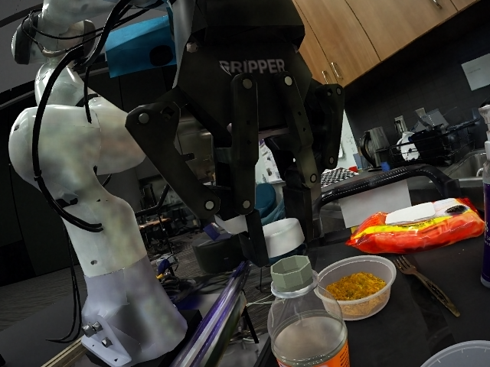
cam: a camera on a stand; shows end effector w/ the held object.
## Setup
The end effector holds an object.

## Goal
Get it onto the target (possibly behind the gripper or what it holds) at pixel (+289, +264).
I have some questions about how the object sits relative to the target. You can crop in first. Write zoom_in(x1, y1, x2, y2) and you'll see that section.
zoom_in(240, 190, 340, 290)
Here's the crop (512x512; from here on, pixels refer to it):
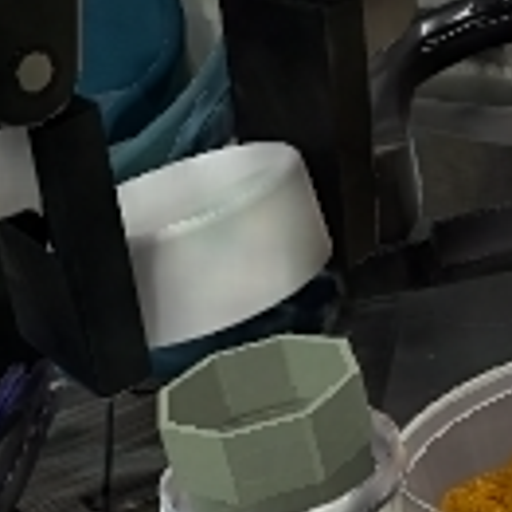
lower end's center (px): [204, 288]
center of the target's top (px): [255, 381]
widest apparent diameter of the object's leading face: 267 px
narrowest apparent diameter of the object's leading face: 82 px
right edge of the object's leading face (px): [330, 240]
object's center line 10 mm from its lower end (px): [179, 218]
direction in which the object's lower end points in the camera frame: [0.35, 0.93, -0.01]
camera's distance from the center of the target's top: 15.3 cm
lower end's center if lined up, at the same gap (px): [227, 278]
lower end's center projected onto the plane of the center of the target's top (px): [233, 392]
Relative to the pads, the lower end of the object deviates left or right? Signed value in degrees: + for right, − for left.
+1
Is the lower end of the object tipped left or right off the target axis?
right
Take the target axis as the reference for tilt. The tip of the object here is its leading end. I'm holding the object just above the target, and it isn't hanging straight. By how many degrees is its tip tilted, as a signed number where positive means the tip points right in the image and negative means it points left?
4°
